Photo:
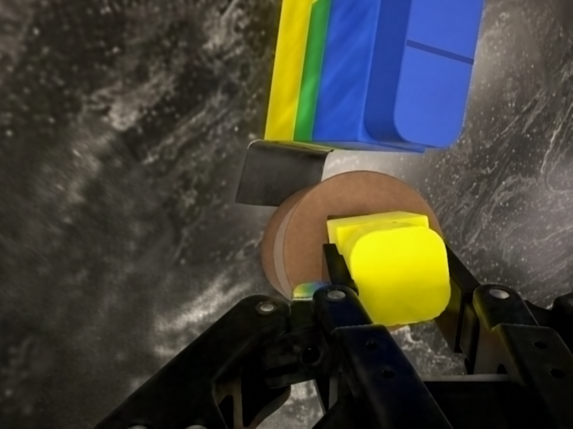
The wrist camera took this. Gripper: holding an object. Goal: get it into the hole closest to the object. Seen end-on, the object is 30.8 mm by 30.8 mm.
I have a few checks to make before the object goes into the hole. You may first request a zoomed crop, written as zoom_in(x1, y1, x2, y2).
zoom_in(290, 150, 470, 330)
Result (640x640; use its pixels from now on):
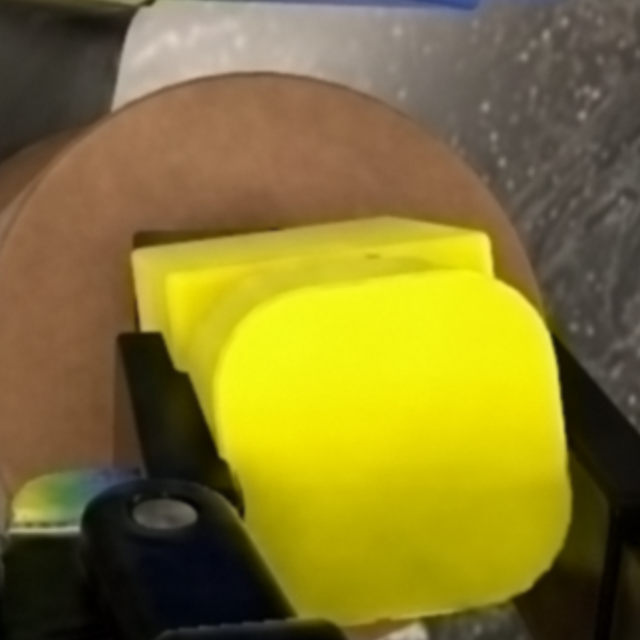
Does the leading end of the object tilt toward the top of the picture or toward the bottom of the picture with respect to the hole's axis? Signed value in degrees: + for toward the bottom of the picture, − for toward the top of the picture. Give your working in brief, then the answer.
Leading end at (277, 363)
50 mm back along its center line: (377, 437)
If it were straight, that would be at (437, 349)
The difference has a component of 82.9 px toward the bottom of the picture
At about 11.65 px/mm, that's 82.9 / 11.65 = 7.1 mm
Its back end leans asin(7.1 / 50) = 8° that way, so its leading end points toward the top of the picture
Answer: -8
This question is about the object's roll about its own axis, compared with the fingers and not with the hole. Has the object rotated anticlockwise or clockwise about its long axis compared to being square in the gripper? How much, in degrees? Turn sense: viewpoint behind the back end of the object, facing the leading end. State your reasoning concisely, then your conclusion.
Across its leading end, its midline runs from (261, 232) to (293, 493)
Square in the fingers, that would run from (278, 231) to (277, 494)
So it's rolled about 7° anticlockwise
Answer: Anticlockwise, 7°
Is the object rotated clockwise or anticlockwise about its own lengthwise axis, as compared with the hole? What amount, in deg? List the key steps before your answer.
Across its leading end, its midline runs from (261, 232) to (293, 493)
Matched to the hole, that would run from (276, 231) to (279, 494)
So it's rolled about 6° anticlockwise
Answer: Anticlockwise, 6°
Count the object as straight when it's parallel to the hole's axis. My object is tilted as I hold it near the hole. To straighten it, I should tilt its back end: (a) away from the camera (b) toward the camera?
a
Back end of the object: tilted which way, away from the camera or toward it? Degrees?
Toward the camera, 7°
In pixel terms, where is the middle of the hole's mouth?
(268, 361)
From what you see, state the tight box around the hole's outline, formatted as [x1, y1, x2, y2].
[132, 226, 404, 500]
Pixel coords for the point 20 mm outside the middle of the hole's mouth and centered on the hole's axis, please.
(318, 356)
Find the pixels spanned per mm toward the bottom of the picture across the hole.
8.4
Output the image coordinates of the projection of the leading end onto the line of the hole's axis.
(280, 360)
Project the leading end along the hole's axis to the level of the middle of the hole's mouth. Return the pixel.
(266, 364)
